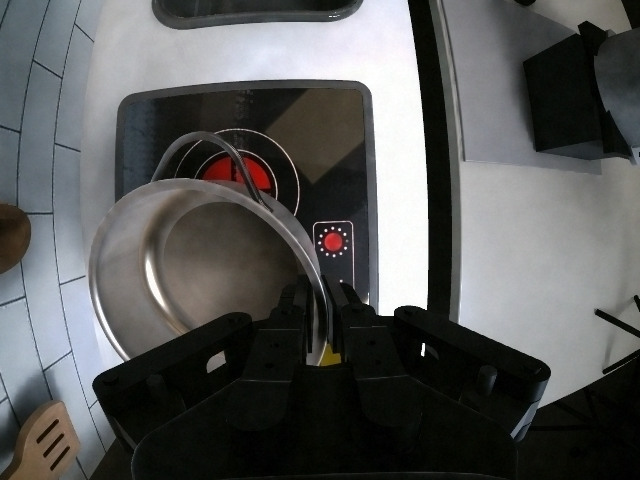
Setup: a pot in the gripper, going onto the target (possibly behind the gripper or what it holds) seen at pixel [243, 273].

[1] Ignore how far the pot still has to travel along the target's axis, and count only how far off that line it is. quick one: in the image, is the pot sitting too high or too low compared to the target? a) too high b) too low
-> a
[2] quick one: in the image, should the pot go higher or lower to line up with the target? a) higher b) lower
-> b
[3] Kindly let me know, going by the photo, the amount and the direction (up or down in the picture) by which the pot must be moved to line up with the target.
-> Down, 7 mm
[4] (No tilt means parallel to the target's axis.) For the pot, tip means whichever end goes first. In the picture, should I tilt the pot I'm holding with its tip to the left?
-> Yes
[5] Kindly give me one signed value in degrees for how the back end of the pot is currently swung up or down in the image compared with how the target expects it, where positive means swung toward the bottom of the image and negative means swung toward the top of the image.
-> +12°
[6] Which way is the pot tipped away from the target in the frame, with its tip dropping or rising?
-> rising
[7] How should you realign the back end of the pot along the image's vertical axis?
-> Tilt it up
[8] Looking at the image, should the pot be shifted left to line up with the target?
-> No
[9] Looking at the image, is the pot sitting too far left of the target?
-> Yes
